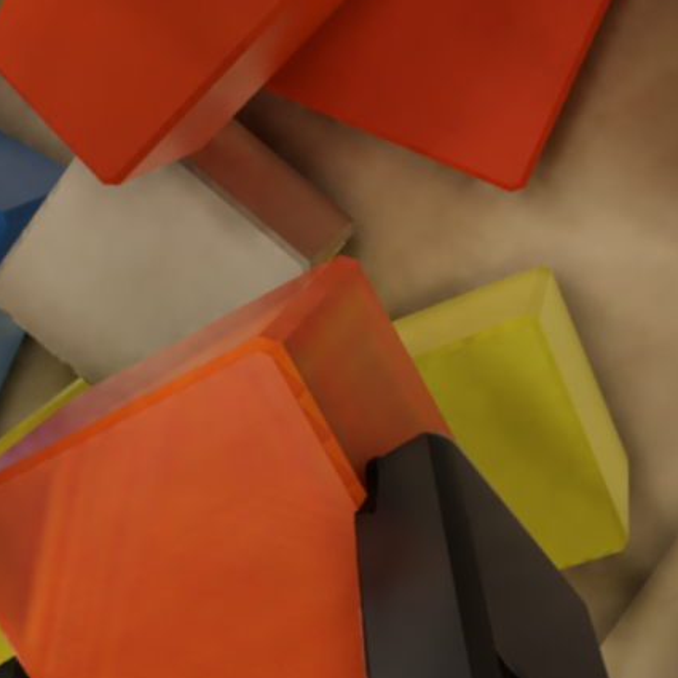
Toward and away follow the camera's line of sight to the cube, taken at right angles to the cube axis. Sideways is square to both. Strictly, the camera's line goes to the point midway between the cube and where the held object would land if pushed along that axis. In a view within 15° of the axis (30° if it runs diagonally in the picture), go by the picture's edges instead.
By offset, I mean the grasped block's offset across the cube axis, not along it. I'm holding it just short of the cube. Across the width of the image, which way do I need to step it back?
To the right.
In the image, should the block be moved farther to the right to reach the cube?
Yes
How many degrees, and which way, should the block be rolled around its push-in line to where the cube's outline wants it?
6° clockwise.
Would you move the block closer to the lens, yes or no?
No
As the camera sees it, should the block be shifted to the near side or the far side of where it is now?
the far side
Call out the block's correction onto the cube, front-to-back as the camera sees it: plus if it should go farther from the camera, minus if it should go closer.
+8.8 mm
